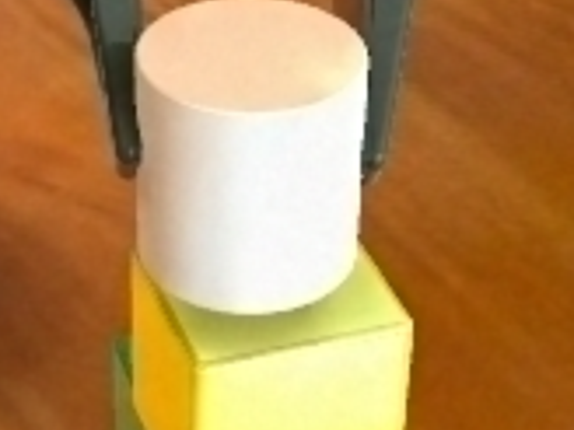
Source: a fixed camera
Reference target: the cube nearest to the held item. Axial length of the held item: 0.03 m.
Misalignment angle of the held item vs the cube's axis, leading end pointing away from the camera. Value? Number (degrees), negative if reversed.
1

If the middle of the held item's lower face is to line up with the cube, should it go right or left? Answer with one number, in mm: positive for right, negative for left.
3.2

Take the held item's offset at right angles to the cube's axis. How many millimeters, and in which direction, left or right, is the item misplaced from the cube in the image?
3.2 mm, left

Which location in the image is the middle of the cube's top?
[270, 281]

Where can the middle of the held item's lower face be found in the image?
[247, 248]

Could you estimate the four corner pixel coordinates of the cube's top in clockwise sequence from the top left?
[127, 242], [337, 203], [421, 323], [194, 370]

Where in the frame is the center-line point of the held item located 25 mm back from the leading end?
[251, 85]

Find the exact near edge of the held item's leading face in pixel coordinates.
[245, 315]

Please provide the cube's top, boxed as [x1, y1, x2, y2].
[127, 203, 421, 370]

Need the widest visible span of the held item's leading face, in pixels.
218 px

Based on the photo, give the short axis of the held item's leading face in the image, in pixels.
129 px

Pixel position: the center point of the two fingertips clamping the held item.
[240, 173]

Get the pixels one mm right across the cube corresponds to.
7.5

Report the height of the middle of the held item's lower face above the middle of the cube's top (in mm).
5.8 mm

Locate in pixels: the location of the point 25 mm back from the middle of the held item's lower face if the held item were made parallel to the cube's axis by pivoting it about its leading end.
[250, 83]

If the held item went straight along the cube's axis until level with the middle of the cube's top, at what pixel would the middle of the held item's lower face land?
[246, 284]
